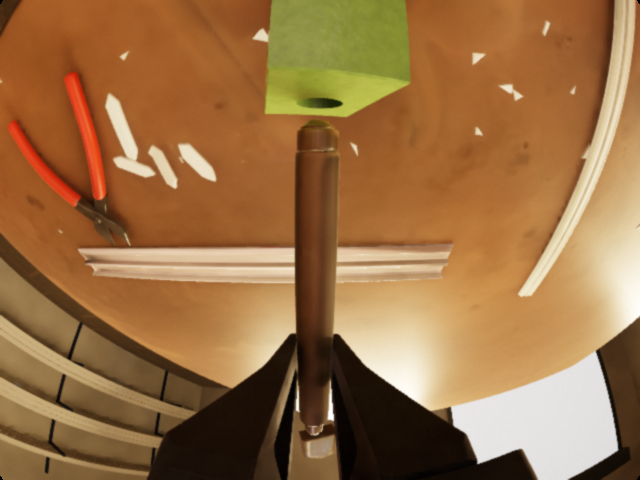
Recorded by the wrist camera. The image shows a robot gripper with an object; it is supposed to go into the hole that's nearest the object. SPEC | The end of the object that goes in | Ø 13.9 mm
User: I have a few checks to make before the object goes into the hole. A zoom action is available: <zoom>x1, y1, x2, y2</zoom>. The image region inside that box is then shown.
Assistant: <zoom>210, 30, 450, 270</zoom>
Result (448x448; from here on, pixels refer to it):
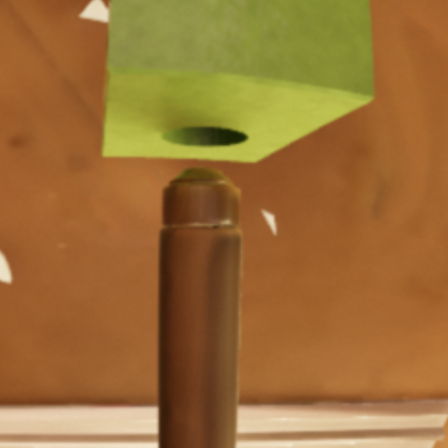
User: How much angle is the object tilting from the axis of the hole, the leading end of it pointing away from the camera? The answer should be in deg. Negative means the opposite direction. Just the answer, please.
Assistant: -1
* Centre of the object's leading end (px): [201, 170]
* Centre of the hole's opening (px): [204, 137]
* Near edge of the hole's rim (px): [204, 126]
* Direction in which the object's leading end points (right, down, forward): [0.02, -0.96, -0.28]
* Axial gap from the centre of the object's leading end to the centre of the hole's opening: 7.0 mm
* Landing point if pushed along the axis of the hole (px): [202, 131]
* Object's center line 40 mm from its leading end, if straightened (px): [198, 399]
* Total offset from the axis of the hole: 4.6 mm
